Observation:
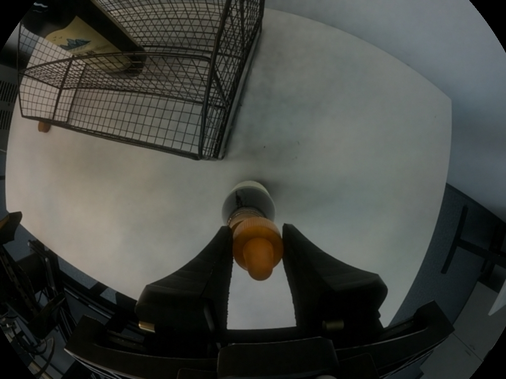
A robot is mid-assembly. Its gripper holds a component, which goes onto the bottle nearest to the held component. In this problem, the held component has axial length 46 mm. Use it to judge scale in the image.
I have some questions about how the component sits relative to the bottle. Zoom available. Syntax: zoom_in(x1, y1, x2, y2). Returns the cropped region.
zoom_in(210, 190, 330, 310)
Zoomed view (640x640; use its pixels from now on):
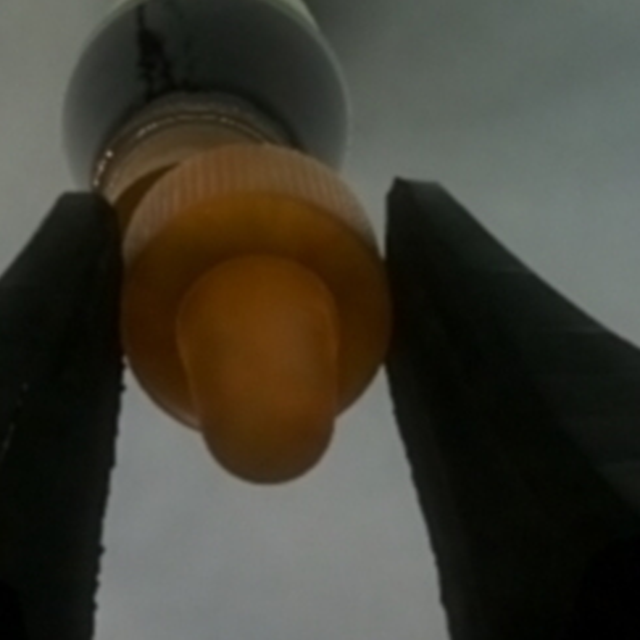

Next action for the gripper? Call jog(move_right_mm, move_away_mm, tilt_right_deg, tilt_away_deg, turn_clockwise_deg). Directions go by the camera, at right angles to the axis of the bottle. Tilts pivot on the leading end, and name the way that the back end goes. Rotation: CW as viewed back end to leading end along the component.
jog(-6.8, 0.4, -1, 1, 0)

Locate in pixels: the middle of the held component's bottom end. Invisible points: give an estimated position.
(250, 264)

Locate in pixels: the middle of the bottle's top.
(195, 256)

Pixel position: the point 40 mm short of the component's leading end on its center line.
(267, 416)

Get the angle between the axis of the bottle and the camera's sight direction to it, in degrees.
21 deg

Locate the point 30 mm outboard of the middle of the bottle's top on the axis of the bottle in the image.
(188, 360)

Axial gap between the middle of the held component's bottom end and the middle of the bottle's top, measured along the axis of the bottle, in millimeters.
3.9 mm

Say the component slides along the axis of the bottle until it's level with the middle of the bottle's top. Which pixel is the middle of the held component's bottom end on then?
(249, 253)

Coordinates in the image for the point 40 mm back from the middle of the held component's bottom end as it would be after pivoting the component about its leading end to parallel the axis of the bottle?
(260, 425)
